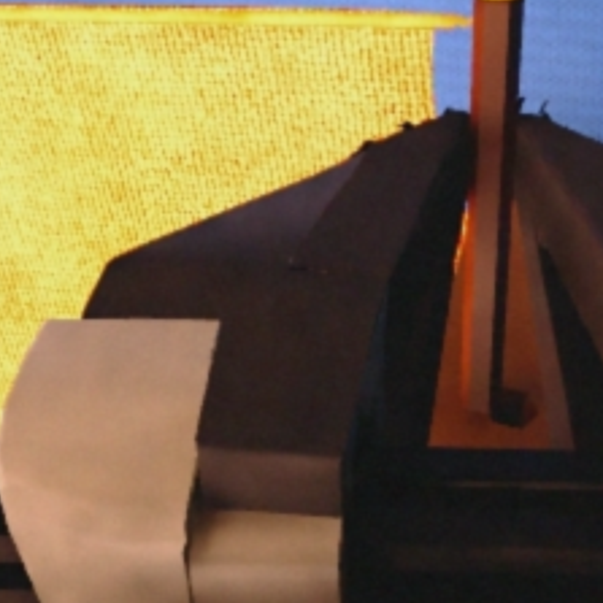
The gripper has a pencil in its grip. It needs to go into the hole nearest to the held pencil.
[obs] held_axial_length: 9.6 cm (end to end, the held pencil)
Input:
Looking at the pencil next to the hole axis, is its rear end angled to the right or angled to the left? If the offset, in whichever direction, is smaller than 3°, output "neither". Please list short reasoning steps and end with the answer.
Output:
Leading end at (480, 400)
50 mm back along its center line: (493, 154)
If it were straight, that would be at (544, 161)
The difference has a component of 50.4 px to the left
At about 6.75 px/mm, that's 50.4 / 6.75 = 7.5 mm
Its rear end leans asin(7.5 / 50) = 9° that way, so its leading end points to the right
Answer: Left
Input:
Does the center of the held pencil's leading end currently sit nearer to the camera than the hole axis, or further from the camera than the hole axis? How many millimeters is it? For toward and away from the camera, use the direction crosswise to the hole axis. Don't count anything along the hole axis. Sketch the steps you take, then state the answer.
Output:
Leading end at (480, 400), hole at (510, 407)
Gap along the axis ≈ 2.1 mm
Pushed straight in, it lands at (478, 409)
Its miss has a component of 11.3 px nearer to the camera
Scale that way ≈ 4.06 px/mm
Offset = 11.3 / 4.06 = 2.8 mm
Answer: Nearer, 2.8 mm
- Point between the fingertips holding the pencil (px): (492, 142)
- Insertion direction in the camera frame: [-0.18, 0.82, 0.54]
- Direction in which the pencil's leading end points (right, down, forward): [-0.03, 0.84, 0.54]
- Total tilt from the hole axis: 9°
